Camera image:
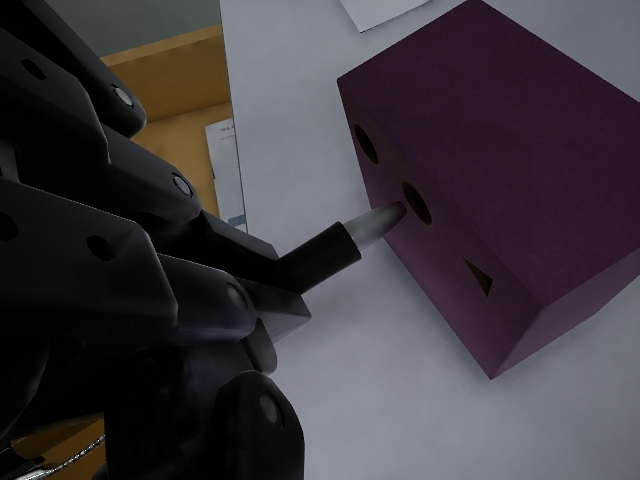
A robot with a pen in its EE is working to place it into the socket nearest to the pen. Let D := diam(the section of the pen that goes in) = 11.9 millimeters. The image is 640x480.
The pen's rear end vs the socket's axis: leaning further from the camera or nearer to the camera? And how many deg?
0 deg
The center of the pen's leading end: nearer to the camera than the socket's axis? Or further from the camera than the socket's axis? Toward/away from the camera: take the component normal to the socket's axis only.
nearer
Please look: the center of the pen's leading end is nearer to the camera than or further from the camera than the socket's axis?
nearer
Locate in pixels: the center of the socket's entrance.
(416, 203)
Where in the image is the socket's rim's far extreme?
(410, 206)
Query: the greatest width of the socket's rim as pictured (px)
51
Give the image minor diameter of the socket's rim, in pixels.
14
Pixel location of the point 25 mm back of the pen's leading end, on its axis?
(324, 255)
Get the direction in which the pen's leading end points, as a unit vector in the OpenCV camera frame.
[0.85, -0.52, 0.04]
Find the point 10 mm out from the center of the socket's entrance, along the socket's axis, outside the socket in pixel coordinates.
(385, 222)
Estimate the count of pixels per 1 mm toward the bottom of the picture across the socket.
3.6
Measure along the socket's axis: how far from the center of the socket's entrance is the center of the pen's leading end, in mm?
4.3 mm
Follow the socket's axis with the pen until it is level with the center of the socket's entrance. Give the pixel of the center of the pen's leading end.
(417, 198)
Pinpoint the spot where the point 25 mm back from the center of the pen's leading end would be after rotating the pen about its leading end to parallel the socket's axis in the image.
(324, 255)
